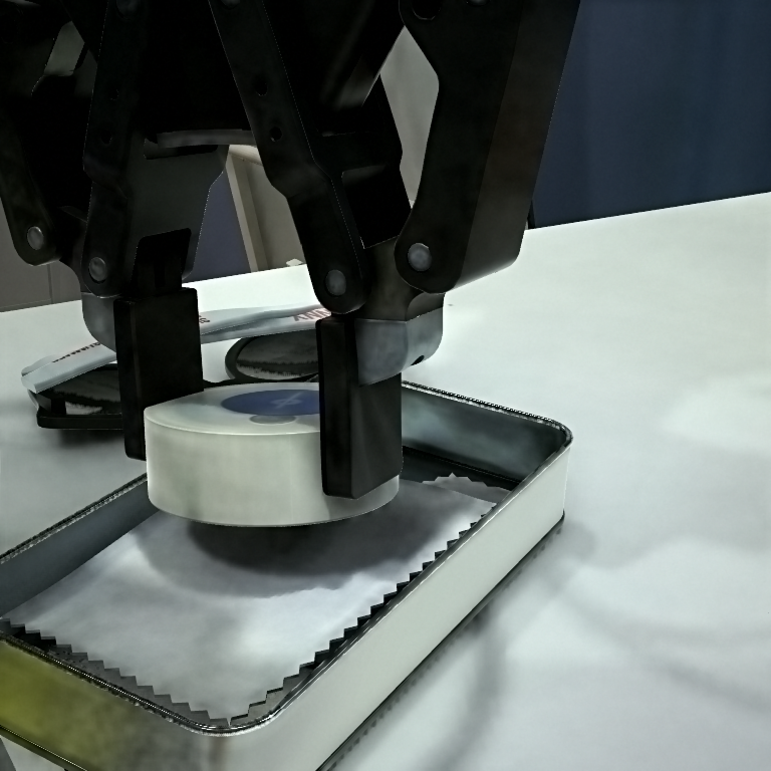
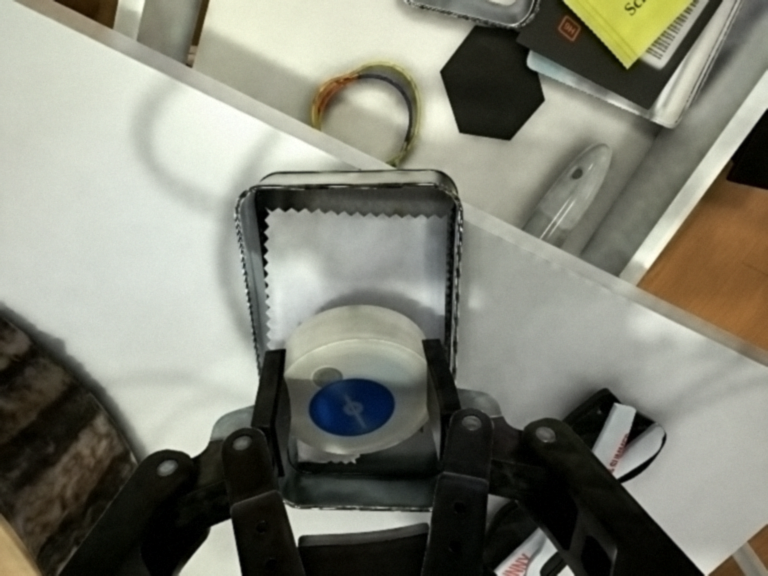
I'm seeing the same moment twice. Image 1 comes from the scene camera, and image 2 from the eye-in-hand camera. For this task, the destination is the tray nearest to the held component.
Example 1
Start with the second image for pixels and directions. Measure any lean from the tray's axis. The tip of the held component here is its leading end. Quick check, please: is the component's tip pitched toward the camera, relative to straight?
Yes

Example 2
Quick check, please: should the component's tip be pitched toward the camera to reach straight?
No

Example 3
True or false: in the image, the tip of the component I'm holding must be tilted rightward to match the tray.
True

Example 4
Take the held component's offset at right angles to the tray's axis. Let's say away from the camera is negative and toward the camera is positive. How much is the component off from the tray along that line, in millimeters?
+9 mm

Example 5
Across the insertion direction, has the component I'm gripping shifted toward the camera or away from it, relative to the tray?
It has shifted toward the camera.
